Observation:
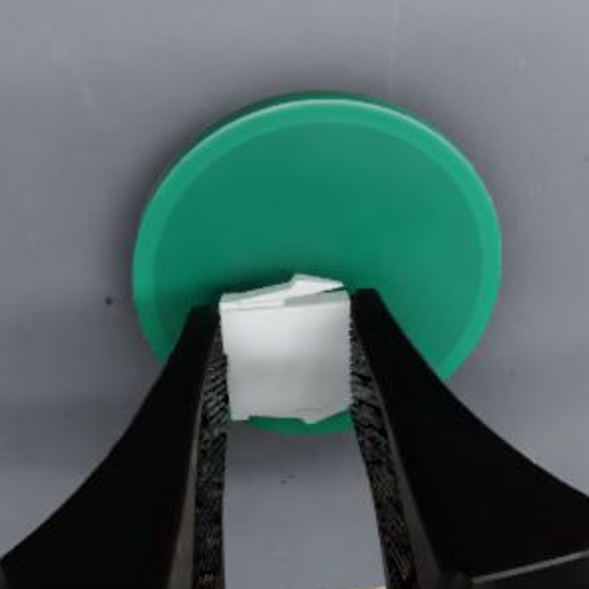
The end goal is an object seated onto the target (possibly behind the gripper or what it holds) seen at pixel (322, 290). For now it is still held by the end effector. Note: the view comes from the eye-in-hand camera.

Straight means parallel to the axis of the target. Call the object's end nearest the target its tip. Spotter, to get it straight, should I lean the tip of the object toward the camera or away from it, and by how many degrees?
Toward the camera, 14°
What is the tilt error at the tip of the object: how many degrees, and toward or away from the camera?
14° away from the camera
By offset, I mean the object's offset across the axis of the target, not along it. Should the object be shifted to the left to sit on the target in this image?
No
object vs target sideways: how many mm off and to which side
9.4 mm, left
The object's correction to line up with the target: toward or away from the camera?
Toward
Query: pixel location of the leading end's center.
x=288, y=345
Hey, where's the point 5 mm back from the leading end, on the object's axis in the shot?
x=289, y=352
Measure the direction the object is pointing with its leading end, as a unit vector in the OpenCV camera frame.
[-0.02, -0.10, 0.99]
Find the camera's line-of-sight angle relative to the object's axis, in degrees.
19 degrees
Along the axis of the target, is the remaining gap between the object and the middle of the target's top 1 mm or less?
no
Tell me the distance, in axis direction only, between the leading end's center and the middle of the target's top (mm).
10.9 mm
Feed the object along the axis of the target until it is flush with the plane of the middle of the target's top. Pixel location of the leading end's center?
x=285, y=319
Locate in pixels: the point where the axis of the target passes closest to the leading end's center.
x=328, y=314
